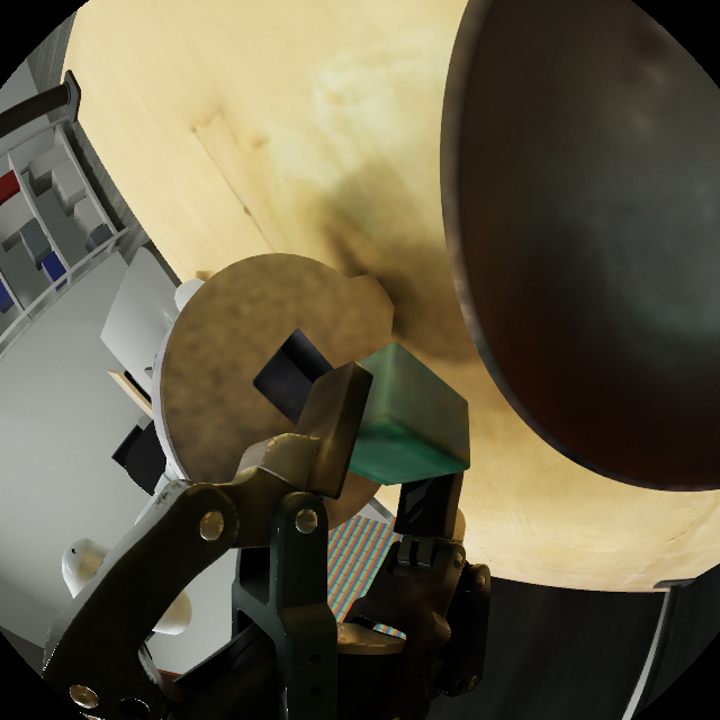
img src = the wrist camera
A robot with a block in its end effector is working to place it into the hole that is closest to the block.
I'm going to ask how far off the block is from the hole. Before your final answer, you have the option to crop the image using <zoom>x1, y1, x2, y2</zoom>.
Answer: <zoom>160, 200, 470, 510</zoom>
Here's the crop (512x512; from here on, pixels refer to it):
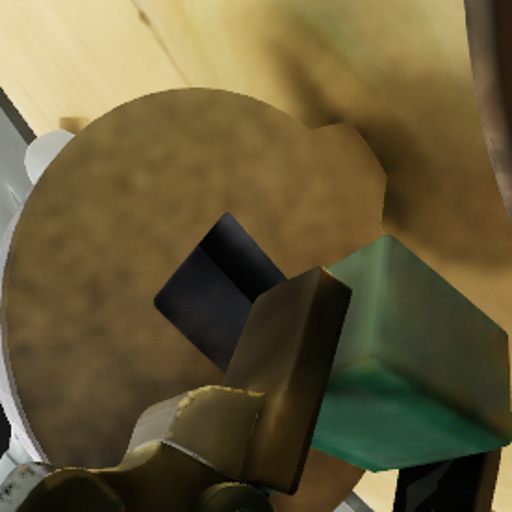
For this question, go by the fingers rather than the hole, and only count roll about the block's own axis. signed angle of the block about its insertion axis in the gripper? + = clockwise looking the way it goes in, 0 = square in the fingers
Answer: -2°
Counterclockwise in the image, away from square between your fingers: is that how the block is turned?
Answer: Yes
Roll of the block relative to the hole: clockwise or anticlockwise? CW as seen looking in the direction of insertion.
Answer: anticlockwise
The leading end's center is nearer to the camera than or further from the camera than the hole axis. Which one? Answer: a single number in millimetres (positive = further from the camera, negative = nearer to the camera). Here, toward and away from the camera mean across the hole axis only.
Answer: 6.5
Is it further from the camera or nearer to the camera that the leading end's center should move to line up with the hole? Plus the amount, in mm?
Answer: nearer, 6.5 mm
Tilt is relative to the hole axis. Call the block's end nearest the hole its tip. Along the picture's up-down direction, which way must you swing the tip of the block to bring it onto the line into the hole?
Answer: Upward
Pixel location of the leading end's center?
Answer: (318, 393)
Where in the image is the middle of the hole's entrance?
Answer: (252, 319)
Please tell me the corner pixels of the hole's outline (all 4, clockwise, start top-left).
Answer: (227, 209), (333, 330), (280, 424), (150, 302)
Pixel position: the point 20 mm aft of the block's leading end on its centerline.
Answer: (386, 370)
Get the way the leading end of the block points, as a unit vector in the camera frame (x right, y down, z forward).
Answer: [-0.68, 0.39, 0.62]
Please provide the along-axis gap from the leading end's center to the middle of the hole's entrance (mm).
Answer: 15.0 mm
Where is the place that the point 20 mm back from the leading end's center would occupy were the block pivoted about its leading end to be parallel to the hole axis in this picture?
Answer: (388, 397)
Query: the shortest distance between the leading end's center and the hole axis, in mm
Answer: 18.6 mm
